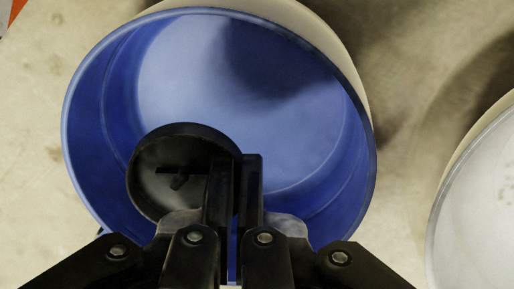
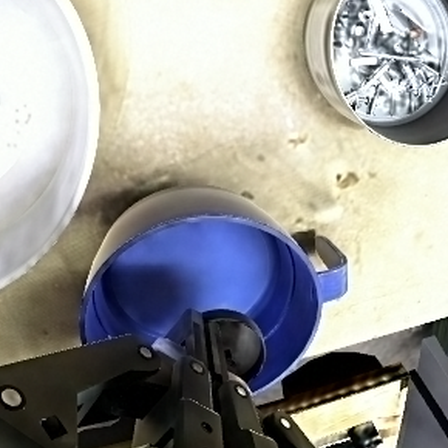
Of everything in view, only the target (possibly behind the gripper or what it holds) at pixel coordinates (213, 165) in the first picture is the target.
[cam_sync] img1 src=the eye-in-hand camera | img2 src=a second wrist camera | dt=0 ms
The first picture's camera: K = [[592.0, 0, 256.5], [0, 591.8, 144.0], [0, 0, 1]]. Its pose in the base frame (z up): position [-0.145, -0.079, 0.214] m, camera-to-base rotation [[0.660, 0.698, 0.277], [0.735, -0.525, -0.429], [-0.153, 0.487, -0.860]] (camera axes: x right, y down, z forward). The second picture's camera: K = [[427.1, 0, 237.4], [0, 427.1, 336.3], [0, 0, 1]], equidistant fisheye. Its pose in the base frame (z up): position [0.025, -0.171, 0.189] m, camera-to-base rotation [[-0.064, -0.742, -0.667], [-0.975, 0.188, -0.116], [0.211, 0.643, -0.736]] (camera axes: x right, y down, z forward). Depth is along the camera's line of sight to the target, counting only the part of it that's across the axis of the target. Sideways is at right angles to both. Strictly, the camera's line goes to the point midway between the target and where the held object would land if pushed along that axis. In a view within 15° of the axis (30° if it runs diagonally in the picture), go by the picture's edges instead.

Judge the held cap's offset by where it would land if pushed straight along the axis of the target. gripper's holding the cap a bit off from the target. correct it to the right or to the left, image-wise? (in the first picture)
to the right
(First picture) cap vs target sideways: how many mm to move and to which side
6.4 mm, right
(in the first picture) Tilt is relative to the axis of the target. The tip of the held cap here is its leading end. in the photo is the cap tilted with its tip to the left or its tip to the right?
left
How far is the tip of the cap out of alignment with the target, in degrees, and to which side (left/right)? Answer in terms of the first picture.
8.4 degrees, left
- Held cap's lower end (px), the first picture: (189, 171)
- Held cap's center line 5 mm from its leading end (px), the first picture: (187, 180)
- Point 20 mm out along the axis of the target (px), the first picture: (199, 198)
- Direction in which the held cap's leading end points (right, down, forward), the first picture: [0.01, -0.52, 0.85]
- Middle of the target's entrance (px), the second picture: (205, 330)
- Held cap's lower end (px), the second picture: (218, 346)
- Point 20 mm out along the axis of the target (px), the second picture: (212, 362)
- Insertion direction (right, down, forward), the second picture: [-0.21, -0.64, 0.74]
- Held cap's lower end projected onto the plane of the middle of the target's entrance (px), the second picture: (216, 337)
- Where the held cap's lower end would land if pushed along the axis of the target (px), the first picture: (194, 161)
